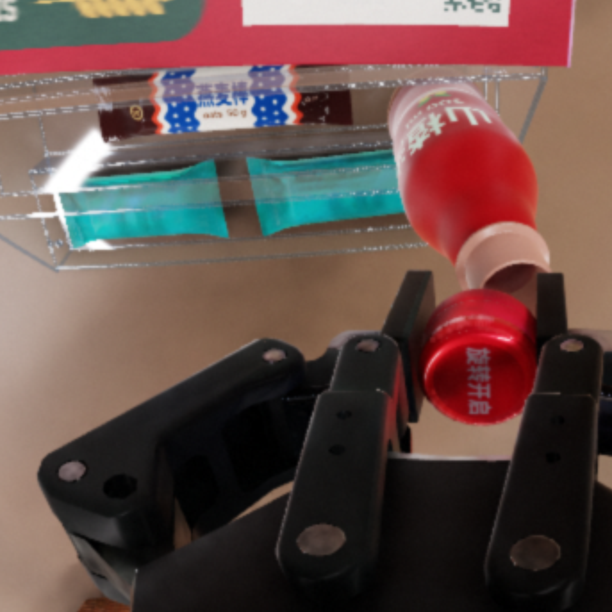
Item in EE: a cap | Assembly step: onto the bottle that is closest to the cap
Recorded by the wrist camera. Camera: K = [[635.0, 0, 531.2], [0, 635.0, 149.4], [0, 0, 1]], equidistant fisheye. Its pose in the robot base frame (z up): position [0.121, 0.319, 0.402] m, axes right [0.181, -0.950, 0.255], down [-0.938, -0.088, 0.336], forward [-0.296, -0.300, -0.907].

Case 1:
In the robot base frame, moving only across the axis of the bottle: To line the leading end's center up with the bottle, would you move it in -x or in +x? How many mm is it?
+x, 0.2 mm

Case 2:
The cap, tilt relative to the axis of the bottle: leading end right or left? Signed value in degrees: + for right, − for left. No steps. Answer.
+11

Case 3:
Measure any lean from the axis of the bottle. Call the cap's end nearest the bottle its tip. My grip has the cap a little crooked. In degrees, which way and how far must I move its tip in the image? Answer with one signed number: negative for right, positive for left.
11°

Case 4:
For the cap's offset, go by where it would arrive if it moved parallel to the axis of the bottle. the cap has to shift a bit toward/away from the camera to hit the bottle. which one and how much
away, 5.9 mm

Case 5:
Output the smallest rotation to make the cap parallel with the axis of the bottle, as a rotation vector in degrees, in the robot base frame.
[14, -5, 0]

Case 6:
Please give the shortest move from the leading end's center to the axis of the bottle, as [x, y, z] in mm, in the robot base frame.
[0.2, -13.6, 0.0]

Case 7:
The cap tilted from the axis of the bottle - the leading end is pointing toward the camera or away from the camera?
Away

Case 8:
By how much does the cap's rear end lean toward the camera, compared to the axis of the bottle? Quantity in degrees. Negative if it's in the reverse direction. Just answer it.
+11

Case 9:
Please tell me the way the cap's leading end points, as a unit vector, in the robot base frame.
[-0.08, -0.25, -0.97]

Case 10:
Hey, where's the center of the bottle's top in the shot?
(517, 297)

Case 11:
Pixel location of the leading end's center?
(482, 338)

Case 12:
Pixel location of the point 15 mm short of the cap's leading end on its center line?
(479, 371)

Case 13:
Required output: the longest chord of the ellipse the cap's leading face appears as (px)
115 px

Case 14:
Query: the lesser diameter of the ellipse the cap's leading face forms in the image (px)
98 px

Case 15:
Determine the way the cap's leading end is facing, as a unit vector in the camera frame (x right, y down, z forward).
[-0.02, -0.23, 0.97]

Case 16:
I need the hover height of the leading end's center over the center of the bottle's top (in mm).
19.1 mm

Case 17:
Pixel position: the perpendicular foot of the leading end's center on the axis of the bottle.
(536, 337)

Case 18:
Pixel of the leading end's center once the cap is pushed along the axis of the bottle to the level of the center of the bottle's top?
(469, 296)
